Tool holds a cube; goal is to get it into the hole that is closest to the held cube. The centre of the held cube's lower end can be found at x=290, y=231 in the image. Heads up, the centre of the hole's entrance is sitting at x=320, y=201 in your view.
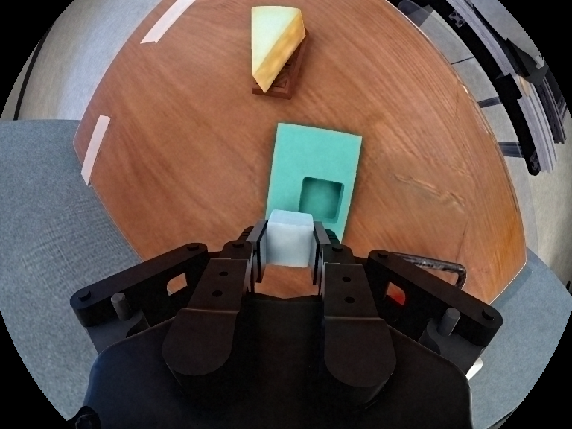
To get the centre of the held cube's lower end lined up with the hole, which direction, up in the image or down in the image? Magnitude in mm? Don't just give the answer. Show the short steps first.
Leading end at x=290, y=231, hole at x=320, y=201
Gap along the axis ≈ 23.9 mm
Pushed straight in, it lands at x=293, y=220
Its miss has a component of 20.0 px down in the image
Scale that way ≈ 1.35 px/mm
Offset = 20.0 / 1.35 = 14.8 mm
Final answer: 14.8 mm up
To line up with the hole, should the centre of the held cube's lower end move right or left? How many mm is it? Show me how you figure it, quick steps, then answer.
Leading end at x=290, y=231, hole at x=320, y=201
Gap along the axis ≈ 23.9 mm
Pushed straight in, it lands at x=293, y=220
Its miss has a component of 26.7 px left
Scale that way ≈ 1.38 px/mm
Offset = 26.7 / 1.38 = 19.3 mm
Final answer: 19.3 mm right
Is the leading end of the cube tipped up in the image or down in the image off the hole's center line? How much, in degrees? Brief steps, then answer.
Leading end at x=290, y=231
20 mm back along its center line: x=289, y=244
If it were straight, that would be at x=286, y=243
The difference has a component of 0.9 px down in the image
At about 1.72 px/mm, that's 0.9 / 1.72 = 0.5 mm
Its tail end leans asin(0.5 / 20) = 1° that way, so its leading end points up in the image
Final answer: 1° up
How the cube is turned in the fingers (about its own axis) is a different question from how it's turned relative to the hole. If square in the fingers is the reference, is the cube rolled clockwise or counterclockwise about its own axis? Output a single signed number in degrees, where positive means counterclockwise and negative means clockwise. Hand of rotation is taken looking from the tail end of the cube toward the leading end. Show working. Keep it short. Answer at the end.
Across its leading end, its midline runs from x=270, y=228 to x=309, y=233
Square in the fingers, that would run from x=270, y=230 to x=309, y=231
So it's rolled about 5° clockwise
Final answer: -5
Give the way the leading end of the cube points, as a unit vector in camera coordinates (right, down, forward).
[0.04, -0.28, 0.96]
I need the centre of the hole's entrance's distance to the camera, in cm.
14.9 cm
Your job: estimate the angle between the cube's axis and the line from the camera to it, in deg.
21
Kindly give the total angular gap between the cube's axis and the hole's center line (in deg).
5
